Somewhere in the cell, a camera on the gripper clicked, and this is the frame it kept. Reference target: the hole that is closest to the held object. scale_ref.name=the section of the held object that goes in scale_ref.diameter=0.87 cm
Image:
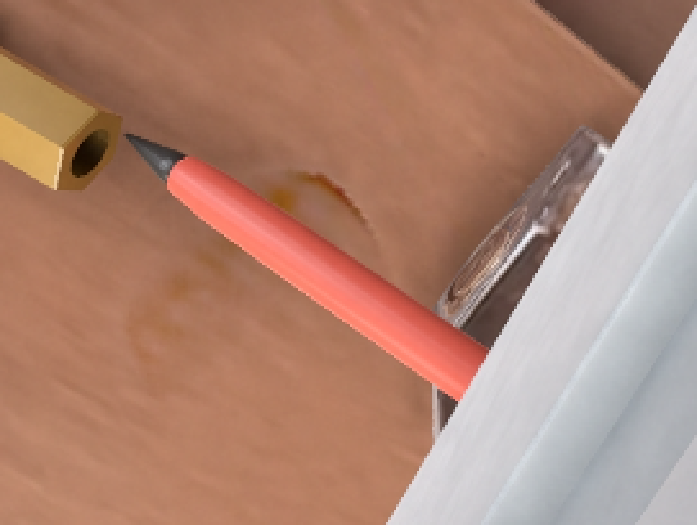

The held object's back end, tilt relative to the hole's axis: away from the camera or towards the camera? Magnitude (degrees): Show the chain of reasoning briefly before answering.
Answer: If it were straight, the held object would be seen about 65° from end-on
It's seen about 55° from end-on
Its back end leans 65 - 55 = 10° towards the camera, so its leading end points away from the camera
Answer: Towards, 10°
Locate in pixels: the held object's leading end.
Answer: x=125, y=134
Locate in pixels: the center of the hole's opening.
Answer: x=90, y=153
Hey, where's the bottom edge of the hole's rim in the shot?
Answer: x=74, y=176
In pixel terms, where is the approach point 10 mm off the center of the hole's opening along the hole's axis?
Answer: x=138, y=180
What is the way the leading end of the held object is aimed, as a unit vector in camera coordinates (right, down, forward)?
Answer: [-0.82, -0.51, 0.27]
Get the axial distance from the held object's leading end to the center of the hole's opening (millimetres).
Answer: 2.9 mm
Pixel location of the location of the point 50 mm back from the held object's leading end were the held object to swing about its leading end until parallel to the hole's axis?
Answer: x=367, y=273
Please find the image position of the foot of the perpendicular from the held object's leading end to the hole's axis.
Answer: x=104, y=161
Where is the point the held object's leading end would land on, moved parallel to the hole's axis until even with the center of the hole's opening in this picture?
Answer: x=111, y=126
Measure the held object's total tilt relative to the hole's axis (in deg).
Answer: 11°
